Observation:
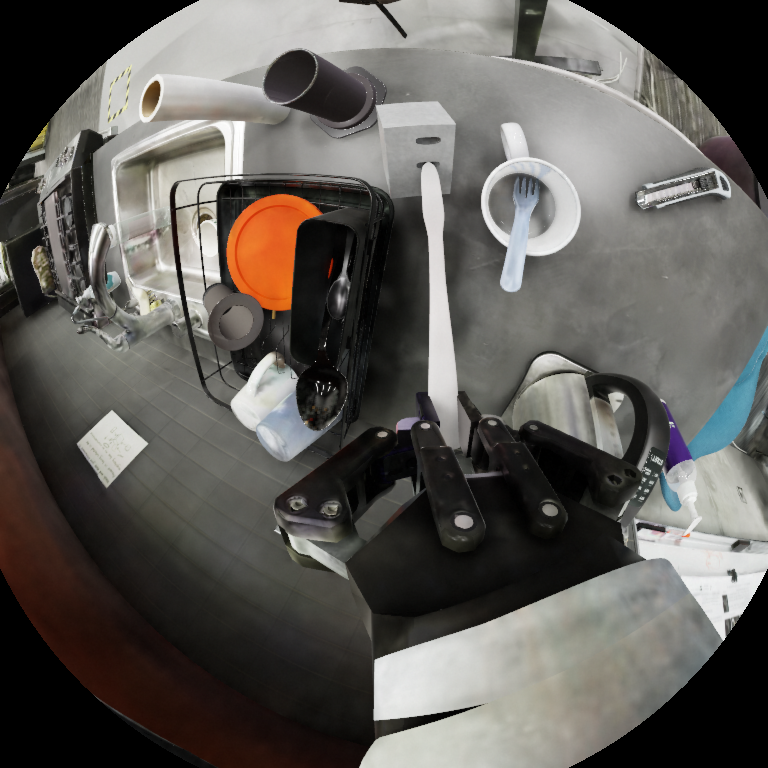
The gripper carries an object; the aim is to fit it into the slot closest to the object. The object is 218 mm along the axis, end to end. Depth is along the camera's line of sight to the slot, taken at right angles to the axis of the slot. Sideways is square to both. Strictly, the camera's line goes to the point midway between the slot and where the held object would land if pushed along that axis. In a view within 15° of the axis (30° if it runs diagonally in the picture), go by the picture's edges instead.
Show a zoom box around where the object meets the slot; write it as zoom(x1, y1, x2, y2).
zoom(360, 130, 460, 230)
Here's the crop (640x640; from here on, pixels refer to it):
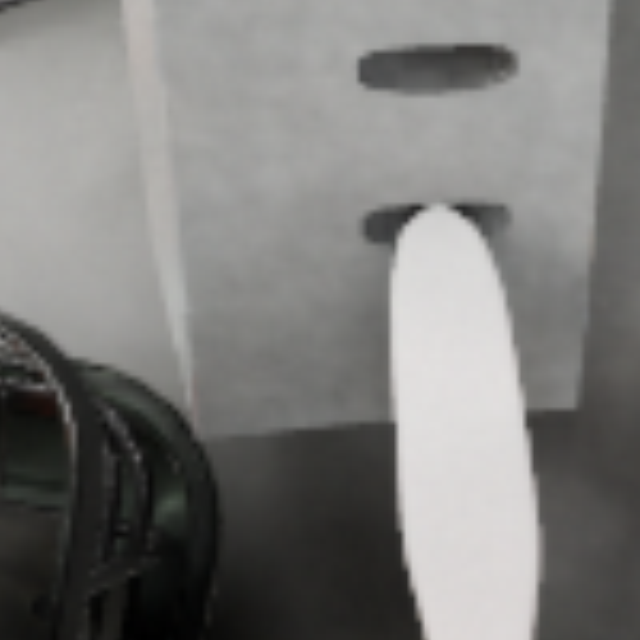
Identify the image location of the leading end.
(438, 211)
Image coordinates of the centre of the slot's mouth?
(436, 225)
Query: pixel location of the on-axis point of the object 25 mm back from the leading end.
(452, 327)
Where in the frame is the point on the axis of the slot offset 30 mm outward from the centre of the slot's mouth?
(488, 346)
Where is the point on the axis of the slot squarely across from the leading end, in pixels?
(440, 235)
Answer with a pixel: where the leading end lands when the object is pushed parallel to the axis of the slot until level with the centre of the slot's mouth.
(433, 201)
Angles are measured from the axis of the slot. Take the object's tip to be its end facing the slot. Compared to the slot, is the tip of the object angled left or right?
Right.
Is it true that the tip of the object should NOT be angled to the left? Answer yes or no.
no
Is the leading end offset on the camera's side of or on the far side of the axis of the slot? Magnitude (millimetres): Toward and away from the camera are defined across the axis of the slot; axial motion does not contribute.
4 mm to the camera's side
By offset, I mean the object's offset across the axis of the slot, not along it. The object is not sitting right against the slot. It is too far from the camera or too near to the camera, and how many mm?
Too near to the camera, by 4 mm.
